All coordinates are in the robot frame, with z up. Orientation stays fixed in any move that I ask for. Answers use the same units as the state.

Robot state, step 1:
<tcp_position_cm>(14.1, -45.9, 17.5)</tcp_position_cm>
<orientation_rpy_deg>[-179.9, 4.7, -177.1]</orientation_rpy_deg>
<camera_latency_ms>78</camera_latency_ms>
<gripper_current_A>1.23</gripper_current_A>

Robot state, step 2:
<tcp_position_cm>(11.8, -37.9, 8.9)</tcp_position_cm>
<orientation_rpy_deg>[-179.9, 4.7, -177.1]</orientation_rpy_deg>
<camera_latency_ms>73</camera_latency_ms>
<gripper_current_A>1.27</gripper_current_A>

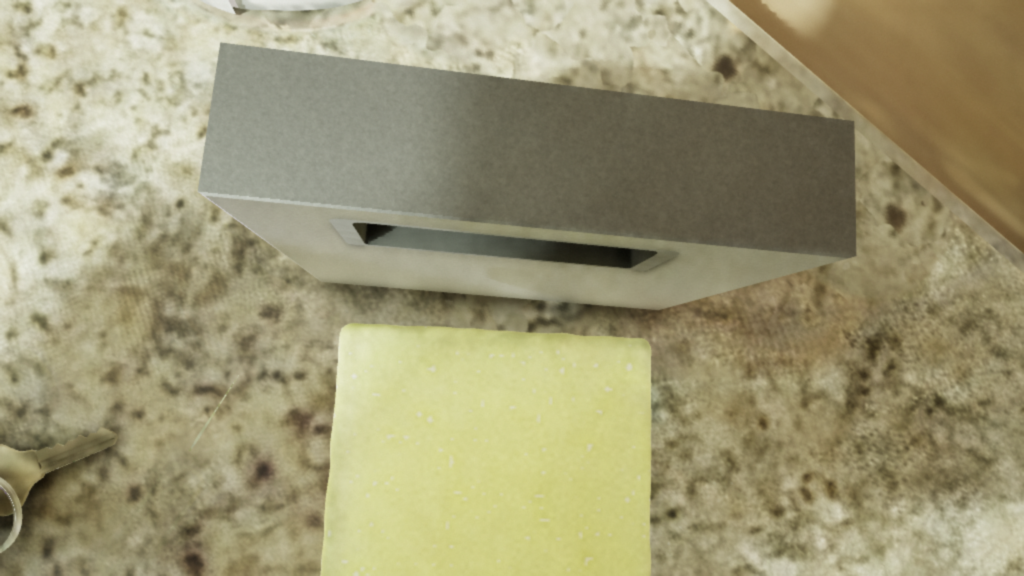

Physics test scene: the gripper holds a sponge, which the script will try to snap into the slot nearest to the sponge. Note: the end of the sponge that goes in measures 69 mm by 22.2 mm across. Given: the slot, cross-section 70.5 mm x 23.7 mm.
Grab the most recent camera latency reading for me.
73 ms
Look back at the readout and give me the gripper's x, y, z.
(11.8, -37.9, 8.9)
